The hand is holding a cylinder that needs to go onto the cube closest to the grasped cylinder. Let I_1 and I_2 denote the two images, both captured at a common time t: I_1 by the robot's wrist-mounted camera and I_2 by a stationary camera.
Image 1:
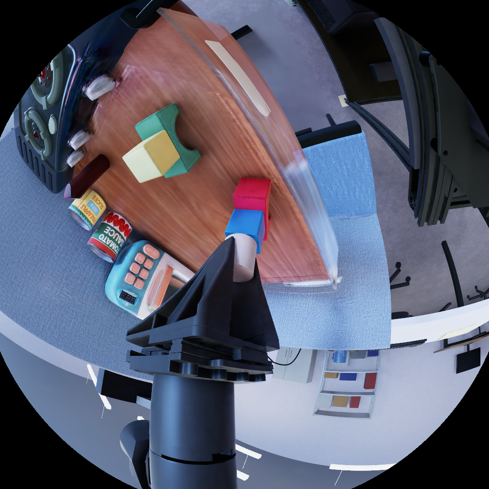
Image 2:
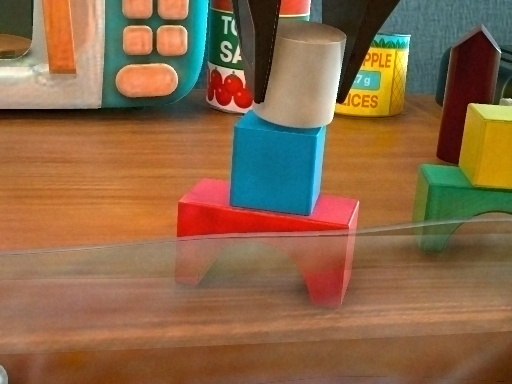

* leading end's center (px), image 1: (240, 244)
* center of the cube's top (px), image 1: (243, 243)
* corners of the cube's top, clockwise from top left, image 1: (224, 231), (258, 235), (260, 254), (230, 250)
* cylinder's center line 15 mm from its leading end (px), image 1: (237, 258)
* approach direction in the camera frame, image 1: [0.24, -0.80, 0.54]
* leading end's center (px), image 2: (292, 113)
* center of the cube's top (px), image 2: (281, 121)
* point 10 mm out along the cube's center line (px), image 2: (284, 93)
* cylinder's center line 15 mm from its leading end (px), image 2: (298, 72)
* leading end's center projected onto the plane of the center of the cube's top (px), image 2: (291, 121)
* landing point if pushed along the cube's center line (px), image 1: (241, 241)
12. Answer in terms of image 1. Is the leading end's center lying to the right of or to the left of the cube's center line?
left
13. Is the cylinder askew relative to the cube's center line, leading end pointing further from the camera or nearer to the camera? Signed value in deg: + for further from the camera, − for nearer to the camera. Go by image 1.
6
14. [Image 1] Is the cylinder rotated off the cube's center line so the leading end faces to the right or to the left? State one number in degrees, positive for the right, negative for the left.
-5
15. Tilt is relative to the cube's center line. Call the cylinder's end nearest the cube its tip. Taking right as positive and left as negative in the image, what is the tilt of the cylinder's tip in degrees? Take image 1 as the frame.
-5°
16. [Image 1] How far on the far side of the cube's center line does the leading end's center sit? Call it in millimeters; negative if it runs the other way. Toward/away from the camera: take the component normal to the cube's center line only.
-2.9
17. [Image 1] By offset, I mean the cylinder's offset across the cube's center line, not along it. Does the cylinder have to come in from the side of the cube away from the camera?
No
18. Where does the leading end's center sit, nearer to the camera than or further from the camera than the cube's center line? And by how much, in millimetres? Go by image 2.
0.4 mm further
